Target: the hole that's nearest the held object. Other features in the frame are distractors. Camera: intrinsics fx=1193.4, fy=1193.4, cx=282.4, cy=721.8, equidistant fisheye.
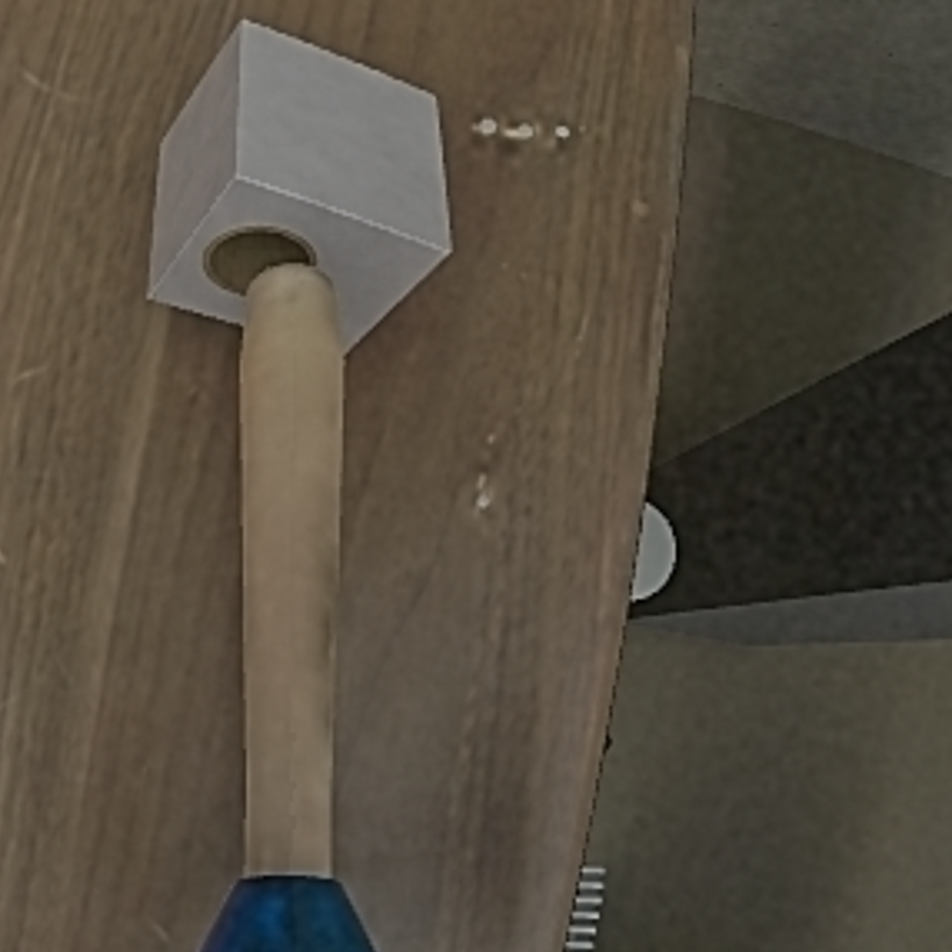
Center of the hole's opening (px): (259, 262)
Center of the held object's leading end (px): (293, 282)
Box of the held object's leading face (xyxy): [251, 257, 334, 306]
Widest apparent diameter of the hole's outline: 100 px
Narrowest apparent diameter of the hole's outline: 61 px
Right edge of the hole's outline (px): (309, 263)
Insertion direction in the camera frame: [0.00, -0.96, 0.29]
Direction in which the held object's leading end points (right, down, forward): [0.01, -0.96, 0.28]
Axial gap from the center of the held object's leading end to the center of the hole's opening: 7.2 mm
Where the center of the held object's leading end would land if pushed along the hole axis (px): (293, 250)
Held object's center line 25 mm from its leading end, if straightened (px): (293, 406)

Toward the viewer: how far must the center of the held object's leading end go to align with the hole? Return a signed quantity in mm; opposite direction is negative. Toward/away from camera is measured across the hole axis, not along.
-3.6

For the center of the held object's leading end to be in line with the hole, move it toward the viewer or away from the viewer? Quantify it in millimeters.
3.6 mm away
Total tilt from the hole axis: 1°
